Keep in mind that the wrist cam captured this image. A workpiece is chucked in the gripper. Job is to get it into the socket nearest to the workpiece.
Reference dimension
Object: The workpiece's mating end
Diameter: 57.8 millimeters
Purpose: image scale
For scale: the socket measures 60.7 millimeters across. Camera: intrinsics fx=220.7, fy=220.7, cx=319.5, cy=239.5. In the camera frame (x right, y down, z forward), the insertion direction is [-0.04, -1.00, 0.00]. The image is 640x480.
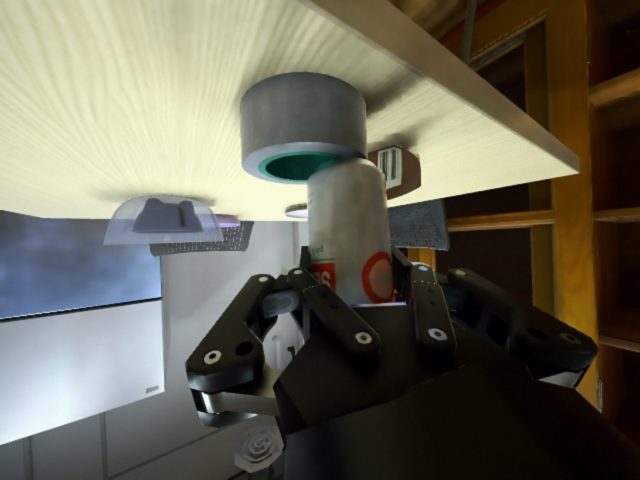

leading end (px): [344, 172]
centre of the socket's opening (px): [305, 169]
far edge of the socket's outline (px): [309, 180]
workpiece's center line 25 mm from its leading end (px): [346, 204]
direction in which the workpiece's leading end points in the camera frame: [-0.03, -0.99, 0.13]
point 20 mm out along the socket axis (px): [306, 195]
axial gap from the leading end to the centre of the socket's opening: 4 mm
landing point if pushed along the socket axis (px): [344, 166]
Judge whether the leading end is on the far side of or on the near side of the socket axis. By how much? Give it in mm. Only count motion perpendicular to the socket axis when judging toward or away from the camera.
Unclear from this view: somewhere between 9 mm to the near side and 1 mm to the far side. A closer look or another angle would help.
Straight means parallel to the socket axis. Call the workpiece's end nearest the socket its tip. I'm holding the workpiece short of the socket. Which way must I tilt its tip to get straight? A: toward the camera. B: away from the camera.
A
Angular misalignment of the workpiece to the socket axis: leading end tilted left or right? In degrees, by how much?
0°
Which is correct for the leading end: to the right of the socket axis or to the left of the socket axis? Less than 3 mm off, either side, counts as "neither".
right
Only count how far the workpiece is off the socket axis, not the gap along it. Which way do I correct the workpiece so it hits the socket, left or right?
left
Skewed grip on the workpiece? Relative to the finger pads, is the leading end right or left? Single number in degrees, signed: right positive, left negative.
0
